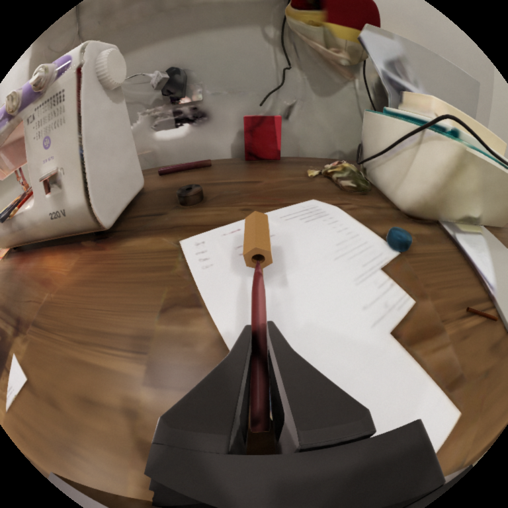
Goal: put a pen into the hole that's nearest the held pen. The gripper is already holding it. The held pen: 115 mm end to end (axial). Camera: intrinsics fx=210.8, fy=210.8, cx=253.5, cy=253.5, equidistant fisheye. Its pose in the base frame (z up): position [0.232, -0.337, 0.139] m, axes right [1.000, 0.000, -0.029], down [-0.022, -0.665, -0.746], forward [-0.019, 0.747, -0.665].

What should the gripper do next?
It's lined up and straight, so push it straight in.
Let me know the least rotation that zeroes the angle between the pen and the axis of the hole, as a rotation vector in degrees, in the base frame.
[0, 0, 0]
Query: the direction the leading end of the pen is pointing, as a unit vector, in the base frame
[0.00, 1.00, 0.01]
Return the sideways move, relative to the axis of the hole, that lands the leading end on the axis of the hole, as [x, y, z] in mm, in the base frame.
[0.2, 0.0, -0.3]
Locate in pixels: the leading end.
(257, 260)
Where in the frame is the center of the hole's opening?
(258, 259)
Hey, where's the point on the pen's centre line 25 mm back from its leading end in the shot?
(258, 286)
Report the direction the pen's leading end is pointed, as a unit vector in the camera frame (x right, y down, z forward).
[0.00, -0.67, 0.74]
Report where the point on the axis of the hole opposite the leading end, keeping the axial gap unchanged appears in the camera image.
(258, 261)
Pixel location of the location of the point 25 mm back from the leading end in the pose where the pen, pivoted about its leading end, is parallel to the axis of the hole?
(258, 286)
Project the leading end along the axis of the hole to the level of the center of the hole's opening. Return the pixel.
(257, 258)
